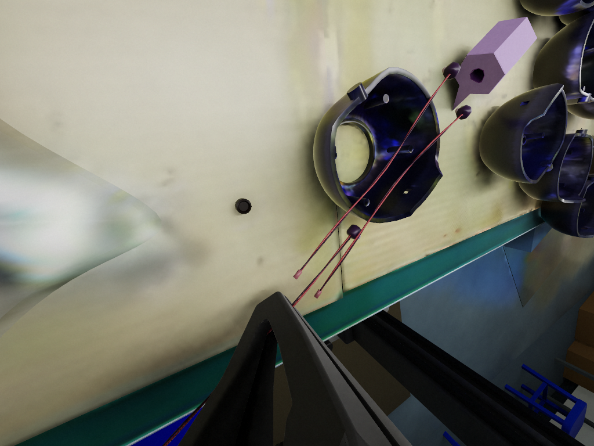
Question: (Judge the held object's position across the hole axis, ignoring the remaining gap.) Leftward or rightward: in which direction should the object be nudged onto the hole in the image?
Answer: Leftward

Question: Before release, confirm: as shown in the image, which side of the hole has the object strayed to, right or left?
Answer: Right

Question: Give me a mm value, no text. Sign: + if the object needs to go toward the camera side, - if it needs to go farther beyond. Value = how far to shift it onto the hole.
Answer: -5
